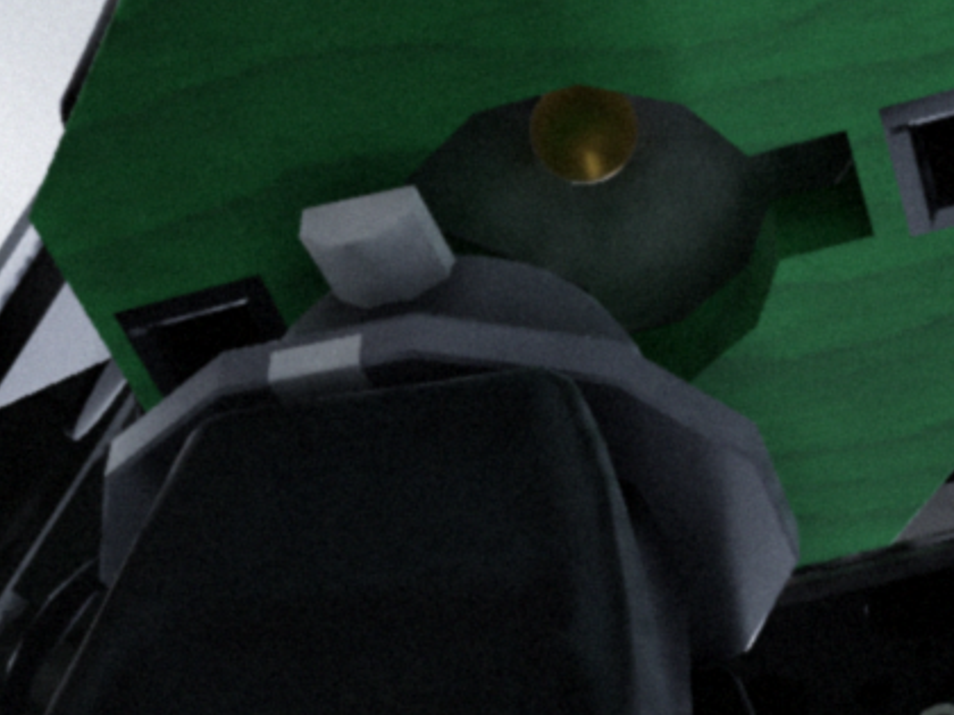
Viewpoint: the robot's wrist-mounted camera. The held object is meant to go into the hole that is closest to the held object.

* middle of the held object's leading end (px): (464,360)
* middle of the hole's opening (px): (589,255)
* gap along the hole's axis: 5 mm
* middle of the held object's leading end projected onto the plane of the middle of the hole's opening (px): (467,315)
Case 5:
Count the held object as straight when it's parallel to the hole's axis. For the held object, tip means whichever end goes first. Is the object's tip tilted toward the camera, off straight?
Yes.
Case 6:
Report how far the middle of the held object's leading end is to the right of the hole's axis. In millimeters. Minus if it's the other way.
-8
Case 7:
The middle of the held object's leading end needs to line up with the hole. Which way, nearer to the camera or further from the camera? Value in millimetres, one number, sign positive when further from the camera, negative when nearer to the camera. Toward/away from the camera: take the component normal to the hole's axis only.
-5
